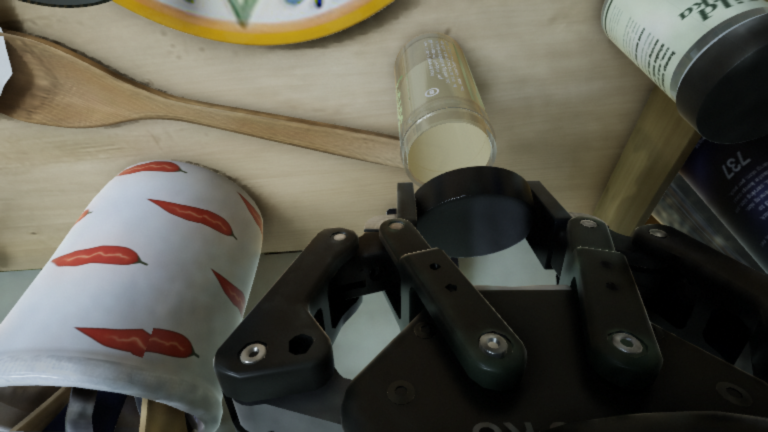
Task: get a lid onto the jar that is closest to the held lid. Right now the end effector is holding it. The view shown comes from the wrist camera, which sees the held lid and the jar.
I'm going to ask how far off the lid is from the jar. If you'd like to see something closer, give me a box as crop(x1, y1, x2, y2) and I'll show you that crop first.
crop(380, 50, 580, 250)
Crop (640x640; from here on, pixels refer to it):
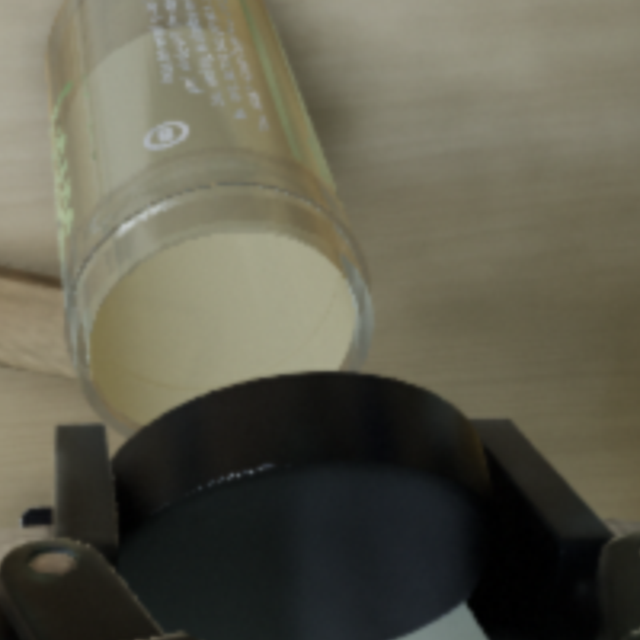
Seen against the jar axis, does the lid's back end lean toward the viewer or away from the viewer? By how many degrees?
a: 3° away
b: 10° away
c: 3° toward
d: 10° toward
b
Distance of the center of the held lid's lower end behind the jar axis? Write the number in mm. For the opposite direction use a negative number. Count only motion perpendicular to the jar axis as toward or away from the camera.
-0.4
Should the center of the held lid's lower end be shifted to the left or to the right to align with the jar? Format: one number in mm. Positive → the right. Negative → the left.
-3.7
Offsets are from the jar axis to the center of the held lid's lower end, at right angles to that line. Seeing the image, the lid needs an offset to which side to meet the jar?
The left
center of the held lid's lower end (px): (283, 494)
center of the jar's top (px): (222, 349)
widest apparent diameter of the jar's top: 305 px
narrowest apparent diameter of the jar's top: 233 px
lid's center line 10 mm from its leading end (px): (294, 558)
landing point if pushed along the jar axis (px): (245, 341)
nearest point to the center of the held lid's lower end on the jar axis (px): (256, 502)
